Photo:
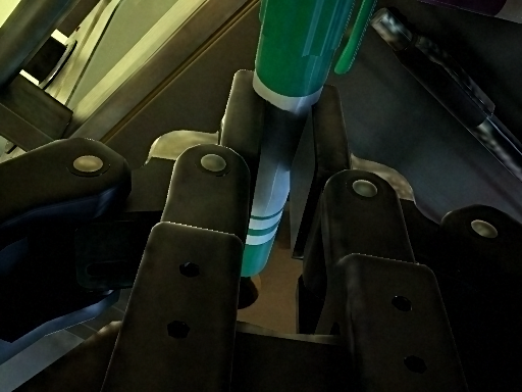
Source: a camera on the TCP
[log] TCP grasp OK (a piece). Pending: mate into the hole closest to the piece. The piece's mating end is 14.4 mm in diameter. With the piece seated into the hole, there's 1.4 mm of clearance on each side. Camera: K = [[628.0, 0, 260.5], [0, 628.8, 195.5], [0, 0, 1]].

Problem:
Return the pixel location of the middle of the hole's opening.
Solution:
(235, 284)

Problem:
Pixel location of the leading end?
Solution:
(244, 256)

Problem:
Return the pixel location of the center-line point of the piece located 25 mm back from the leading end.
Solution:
(254, 217)

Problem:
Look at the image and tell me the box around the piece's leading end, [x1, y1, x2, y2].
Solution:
[221, 235, 267, 277]

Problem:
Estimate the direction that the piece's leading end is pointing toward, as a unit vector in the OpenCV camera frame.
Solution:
[-0.13, 0.52, 0.85]

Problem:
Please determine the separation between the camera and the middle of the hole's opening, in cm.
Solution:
21.0 cm

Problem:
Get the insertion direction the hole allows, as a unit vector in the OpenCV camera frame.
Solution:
[-0.13, 0.46, 0.88]

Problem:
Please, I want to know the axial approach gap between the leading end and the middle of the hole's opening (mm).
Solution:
14 mm

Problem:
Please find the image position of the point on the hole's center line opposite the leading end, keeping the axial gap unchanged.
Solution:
(239, 268)

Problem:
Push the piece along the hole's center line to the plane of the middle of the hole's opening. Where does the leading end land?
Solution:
(239, 272)

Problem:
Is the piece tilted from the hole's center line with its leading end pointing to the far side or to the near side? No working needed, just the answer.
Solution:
Near side

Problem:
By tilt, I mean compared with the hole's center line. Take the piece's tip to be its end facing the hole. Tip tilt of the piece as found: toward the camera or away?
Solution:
As found, the tip is tilted 4° toward the camera.

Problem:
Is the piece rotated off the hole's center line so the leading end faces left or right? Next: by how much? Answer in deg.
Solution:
Right, 1°

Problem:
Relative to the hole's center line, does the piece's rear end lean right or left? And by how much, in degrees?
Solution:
Left, 1°

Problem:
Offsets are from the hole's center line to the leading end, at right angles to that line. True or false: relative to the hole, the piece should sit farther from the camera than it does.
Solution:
False

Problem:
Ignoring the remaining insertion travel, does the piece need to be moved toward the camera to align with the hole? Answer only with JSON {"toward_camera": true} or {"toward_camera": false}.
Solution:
{"toward_camera": true}
